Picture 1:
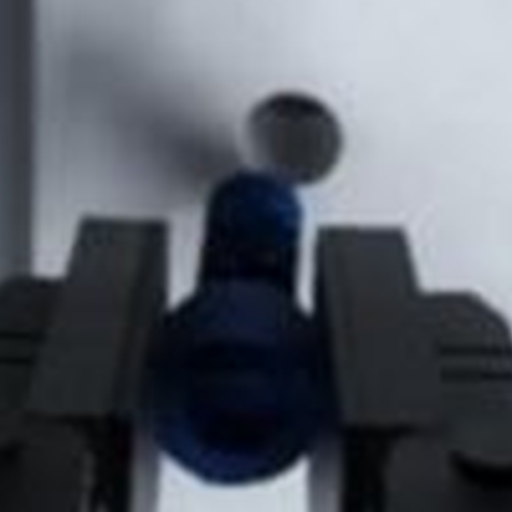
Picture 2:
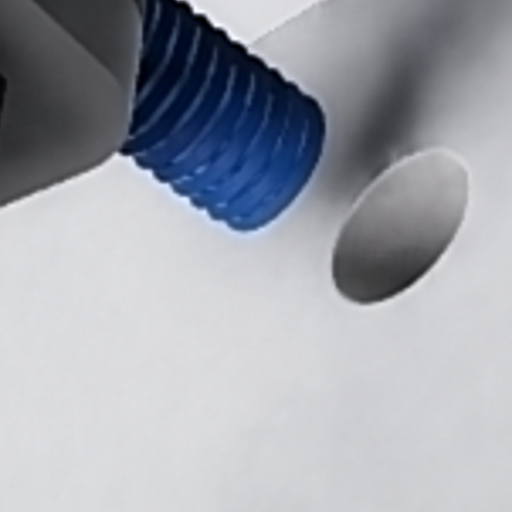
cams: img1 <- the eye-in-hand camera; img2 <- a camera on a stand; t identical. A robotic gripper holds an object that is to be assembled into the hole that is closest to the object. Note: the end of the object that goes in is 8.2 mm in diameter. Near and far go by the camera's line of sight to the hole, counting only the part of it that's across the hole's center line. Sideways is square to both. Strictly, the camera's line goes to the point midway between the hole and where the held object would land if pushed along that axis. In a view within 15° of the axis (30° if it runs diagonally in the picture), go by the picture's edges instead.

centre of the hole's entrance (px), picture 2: (397, 224)
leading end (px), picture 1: (254, 212)
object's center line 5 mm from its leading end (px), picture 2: (203, 114)
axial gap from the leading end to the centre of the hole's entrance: 5.3 mm
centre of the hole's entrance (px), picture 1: (290, 141)
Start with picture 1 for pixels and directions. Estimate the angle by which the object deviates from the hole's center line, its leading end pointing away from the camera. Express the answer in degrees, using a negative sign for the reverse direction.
-1
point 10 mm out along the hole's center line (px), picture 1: (284, 197)
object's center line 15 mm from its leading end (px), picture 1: (244, 311)
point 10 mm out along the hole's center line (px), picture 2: (262, 117)
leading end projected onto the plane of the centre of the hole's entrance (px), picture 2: (339, 217)
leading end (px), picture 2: (272, 165)
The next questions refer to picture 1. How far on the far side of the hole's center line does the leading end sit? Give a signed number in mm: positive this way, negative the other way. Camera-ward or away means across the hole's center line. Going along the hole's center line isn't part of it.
4.4
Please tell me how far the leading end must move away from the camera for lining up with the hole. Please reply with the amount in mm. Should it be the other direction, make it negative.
-4.4
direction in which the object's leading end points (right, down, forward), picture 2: [0.73, 0.53, 0.43]
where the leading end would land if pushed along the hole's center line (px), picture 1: (258, 182)
